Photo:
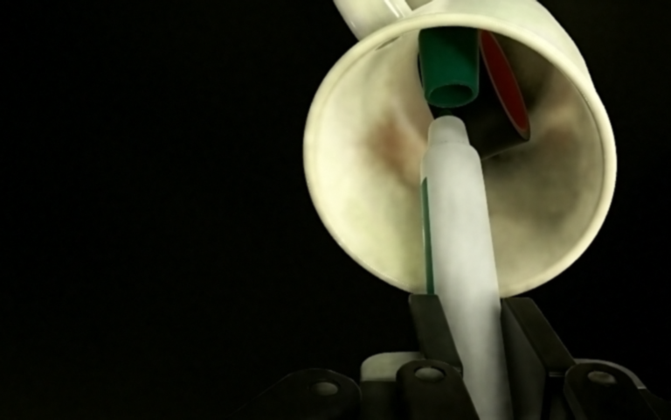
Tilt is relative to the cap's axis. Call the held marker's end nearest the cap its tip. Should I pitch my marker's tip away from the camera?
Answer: No.
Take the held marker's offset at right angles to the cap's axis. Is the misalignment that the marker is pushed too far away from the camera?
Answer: Yes
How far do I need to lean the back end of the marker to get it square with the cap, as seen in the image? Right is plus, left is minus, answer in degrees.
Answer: -3°
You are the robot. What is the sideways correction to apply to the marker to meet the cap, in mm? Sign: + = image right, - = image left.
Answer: +2.0 mm
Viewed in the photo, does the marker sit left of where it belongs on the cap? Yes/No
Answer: Yes
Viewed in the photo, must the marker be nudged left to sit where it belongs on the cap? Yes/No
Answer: No
